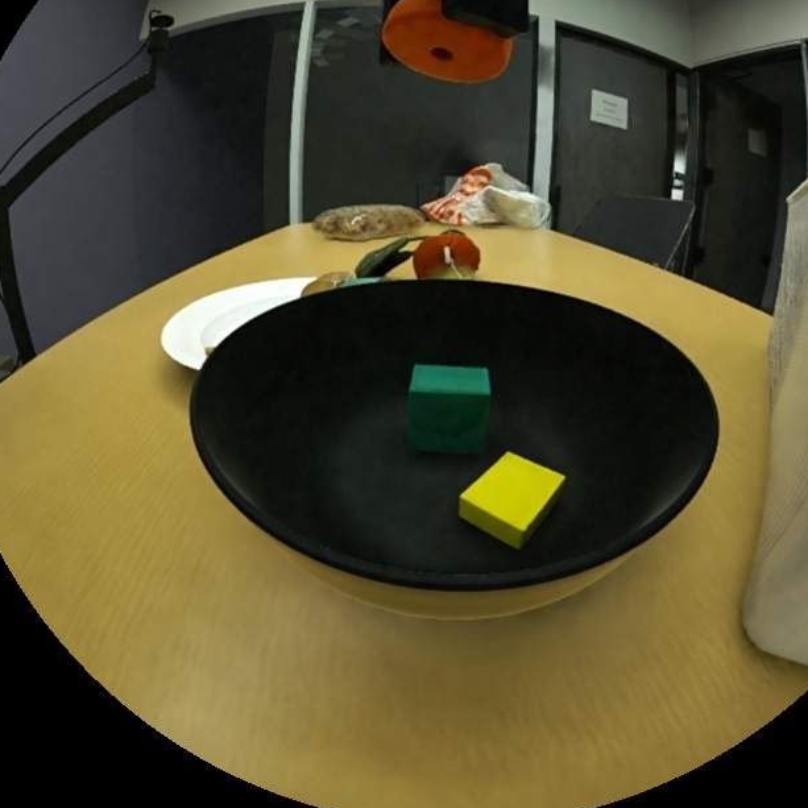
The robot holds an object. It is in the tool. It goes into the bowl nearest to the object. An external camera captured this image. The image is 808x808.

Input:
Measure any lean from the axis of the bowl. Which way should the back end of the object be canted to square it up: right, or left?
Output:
It should be canted left.
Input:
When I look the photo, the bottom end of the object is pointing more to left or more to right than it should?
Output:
left
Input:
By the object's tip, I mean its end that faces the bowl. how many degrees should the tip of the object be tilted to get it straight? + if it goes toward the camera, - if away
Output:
-9.5°
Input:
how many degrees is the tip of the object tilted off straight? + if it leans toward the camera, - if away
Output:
+9.5°
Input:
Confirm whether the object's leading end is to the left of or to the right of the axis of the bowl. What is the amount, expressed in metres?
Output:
0.0086 m left
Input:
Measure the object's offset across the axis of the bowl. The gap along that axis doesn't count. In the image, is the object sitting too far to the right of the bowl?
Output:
No
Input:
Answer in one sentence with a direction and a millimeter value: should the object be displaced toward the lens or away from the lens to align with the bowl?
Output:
It should be displaced 9.0 mm away from the lens.
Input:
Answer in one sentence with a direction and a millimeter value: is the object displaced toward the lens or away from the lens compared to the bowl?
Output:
It is displaced 9.0 mm toward the lens.
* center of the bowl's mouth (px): (458, 340)
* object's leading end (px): (442, 54)
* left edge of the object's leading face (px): (381, 43)
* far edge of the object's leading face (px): (440, 80)
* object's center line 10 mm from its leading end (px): (451, 28)
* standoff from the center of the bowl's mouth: 0.0891 m
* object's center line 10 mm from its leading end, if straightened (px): (443, 24)
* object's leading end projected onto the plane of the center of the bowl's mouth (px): (431, 351)
